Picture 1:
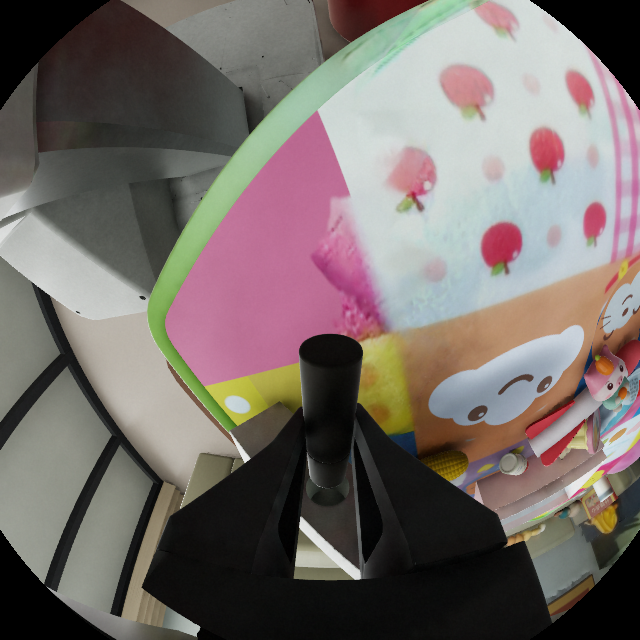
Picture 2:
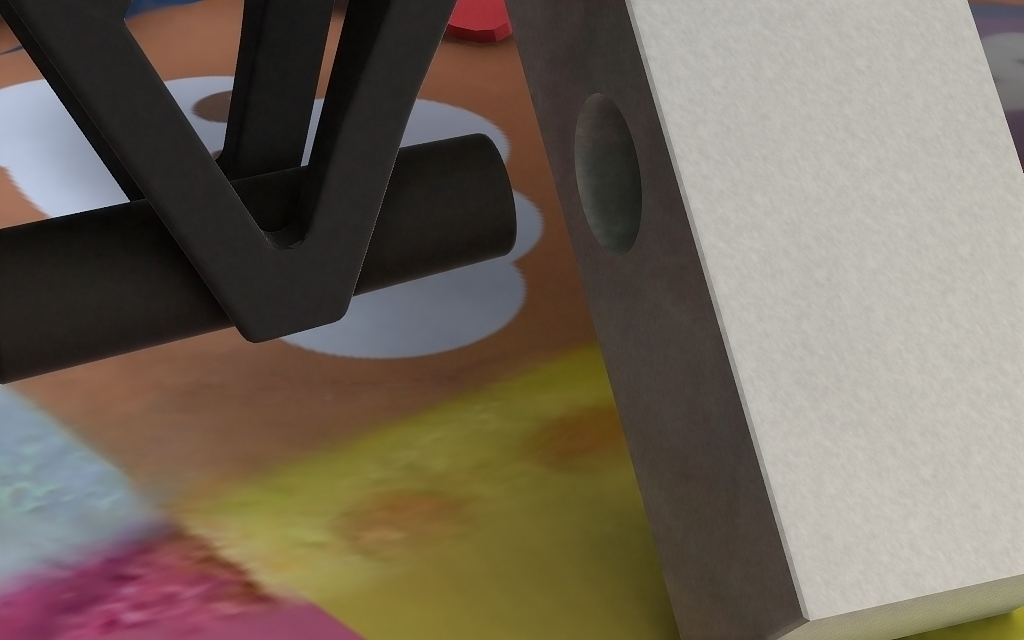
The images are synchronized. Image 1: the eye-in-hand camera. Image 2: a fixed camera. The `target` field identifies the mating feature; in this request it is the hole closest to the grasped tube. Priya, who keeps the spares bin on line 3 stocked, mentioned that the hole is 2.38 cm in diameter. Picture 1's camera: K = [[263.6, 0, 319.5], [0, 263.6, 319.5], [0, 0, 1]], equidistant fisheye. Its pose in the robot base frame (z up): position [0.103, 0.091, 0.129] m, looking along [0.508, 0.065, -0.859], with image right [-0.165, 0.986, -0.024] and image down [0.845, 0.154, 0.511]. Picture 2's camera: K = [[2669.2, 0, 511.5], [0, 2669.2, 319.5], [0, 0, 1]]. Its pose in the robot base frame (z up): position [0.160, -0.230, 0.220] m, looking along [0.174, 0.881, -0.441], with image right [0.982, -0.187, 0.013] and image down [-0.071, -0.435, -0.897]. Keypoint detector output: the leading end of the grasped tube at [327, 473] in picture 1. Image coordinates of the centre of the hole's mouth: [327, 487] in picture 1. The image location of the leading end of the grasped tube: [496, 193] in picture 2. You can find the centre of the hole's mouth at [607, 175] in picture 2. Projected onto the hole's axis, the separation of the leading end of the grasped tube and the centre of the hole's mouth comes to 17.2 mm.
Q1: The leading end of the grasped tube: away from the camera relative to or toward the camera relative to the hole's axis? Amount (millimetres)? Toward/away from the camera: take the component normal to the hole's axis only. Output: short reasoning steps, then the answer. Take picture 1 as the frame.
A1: Picture 1: leading end at [327, 473], hole at [327, 487]
Picture 2: leading end at [496, 193], hole at [607, 175]
Let g be the gap along the axis, d the offset away from picture 1's camera, and s the offset to the right in picture 1
s ≈ 0.2 mm
In picture 1 it looks 7.0 mm out along the axis: 0.39 g + 0.92 d = 7.0
In picture 2 it looks 16.0 mm out along the axis: 0.92 g + 0.15 d + 0.36 s = 16.0
Solving: g = 17.3 mm, d = 0.3 mm
Answer: away, 0.3 mm

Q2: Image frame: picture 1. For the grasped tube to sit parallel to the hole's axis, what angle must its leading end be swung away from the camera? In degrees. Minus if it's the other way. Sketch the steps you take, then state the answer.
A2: Leading end at [327, 473]
50 mm back along its center line: [329, 404]
If it were straight, that would be at [325, 413]
The difference has a component of 9.5 px away from the camera
At about 2.07 px/mm, that's 9.5 / 2.07 = 4.6 mm
Its back end leans asin(4.6 / 50) = 5° that way, so its leading end points toward the camera
Answer: 5

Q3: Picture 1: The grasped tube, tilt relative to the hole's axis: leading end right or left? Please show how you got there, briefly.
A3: Leading end at [327, 473]
50 mm back along its center line: [329, 404]
If it were straight, that would be at [325, 413]
The difference has a component of 4.2 px right
At about 2.75 px/mm, that's 4.2 / 2.75 = 1.5 mm
Its back end leans asin(1.5 / 50) = 2° that way, so its leading end points left
Answer: left
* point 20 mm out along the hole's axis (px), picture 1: [327, 472]
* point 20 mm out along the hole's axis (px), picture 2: [478, 194]
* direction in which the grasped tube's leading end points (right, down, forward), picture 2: [0.93, -0.23, 0.28]
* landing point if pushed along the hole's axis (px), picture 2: [606, 176]
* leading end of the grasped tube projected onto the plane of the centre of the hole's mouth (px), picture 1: [328, 486]

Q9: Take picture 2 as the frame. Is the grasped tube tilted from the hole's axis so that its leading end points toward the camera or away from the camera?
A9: toward

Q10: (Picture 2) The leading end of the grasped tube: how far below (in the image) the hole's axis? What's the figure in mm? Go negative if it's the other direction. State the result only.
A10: 0.2
